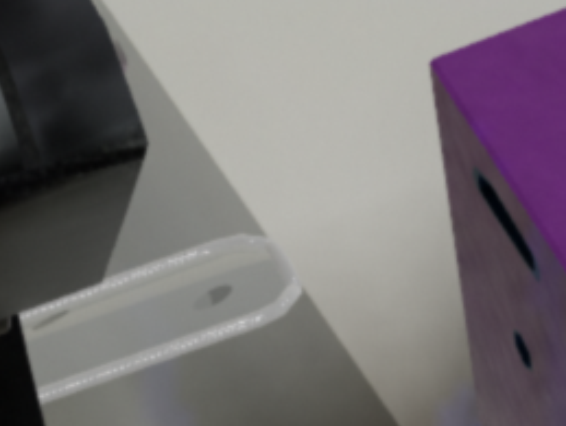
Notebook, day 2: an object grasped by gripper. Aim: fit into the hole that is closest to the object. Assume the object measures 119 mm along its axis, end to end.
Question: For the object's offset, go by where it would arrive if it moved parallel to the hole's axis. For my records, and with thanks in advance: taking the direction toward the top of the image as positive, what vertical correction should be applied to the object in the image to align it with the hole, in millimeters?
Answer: -3.5 mm

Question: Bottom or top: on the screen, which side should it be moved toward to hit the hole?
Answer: bottom
